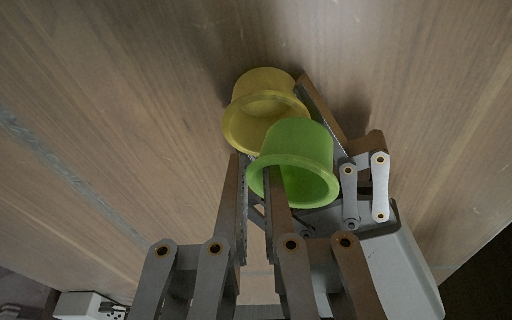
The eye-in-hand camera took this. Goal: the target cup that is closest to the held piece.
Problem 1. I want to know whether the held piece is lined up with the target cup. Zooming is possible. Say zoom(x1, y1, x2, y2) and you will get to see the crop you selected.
zoom(220, 0, 480, 260)
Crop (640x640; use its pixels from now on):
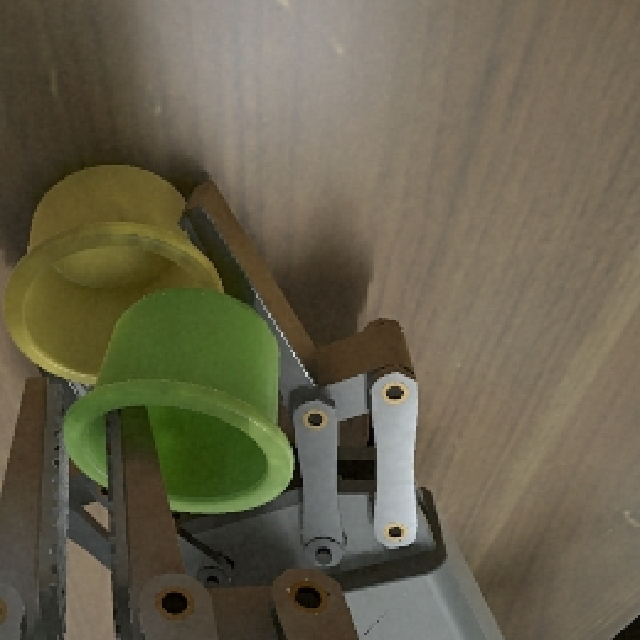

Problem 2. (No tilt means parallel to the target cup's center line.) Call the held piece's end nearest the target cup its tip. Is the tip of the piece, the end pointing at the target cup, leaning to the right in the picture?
Yes

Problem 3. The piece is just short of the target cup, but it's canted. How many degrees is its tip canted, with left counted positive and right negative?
-13°

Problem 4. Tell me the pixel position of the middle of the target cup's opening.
[113, 318]

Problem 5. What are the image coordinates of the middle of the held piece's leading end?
[196, 338]

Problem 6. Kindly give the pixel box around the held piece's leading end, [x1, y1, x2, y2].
[122, 286, 272, 383]

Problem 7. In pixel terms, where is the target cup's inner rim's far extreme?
[120, 376]

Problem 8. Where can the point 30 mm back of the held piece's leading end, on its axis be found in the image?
[176, 443]

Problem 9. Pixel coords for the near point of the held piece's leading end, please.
[195, 286]

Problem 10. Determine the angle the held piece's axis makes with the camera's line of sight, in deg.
51 degrees

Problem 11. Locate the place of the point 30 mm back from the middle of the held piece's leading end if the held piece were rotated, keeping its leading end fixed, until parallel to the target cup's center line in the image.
[207, 441]

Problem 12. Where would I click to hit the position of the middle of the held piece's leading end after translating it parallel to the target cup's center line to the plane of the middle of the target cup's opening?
[194, 317]
